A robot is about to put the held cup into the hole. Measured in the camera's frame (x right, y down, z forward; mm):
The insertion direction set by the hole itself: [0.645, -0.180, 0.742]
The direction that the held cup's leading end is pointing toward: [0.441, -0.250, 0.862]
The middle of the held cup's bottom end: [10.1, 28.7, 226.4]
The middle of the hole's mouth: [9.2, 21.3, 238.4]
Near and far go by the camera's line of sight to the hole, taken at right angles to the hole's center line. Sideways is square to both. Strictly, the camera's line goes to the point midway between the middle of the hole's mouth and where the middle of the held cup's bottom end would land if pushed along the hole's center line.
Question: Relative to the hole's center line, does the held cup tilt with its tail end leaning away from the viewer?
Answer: No
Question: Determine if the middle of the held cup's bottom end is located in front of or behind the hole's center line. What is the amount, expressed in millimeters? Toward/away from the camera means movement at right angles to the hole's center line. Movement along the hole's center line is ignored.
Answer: 5.8 mm in front
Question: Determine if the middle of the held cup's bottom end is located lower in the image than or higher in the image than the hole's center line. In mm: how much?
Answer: 8.5 mm lower
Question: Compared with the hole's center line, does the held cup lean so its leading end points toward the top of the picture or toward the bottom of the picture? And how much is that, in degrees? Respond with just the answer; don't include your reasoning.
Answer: 9 degrees up
